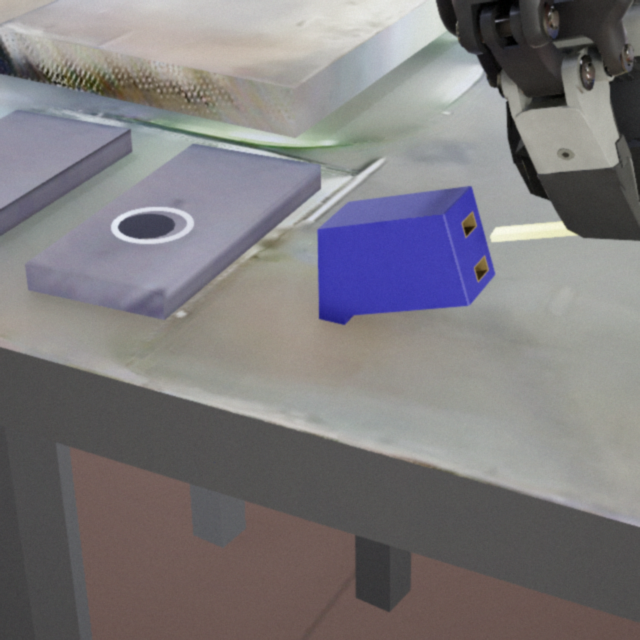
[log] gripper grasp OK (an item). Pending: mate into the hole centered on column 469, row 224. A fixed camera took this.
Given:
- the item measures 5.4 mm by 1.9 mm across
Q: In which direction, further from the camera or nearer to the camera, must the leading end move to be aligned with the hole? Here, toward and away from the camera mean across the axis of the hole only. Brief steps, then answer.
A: Leading end at (493, 234), hole at (469, 224)
Gap along the axis ≈ 2.5 mm
Pushed straight in, it lands at (486, 235)
Its miss has a component of 15.5 px further from the camera
Scale that way ≈ 1.5 px/mm
Offset = 15.5 / 1.5 = 10.3 mm
Final answer: Nearer
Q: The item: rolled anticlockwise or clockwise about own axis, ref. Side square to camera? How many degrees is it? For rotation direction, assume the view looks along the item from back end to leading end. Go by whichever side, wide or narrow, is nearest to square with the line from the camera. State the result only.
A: 27° anticlockwise
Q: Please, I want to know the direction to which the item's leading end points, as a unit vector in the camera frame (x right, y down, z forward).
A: [-0.86, 0.05, 0.51]
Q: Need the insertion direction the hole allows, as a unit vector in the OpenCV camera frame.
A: [-0.85, 0.07, 0.52]
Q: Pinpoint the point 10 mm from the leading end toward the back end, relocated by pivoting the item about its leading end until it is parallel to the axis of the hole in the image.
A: (526, 231)
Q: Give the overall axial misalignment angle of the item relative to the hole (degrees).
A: 2
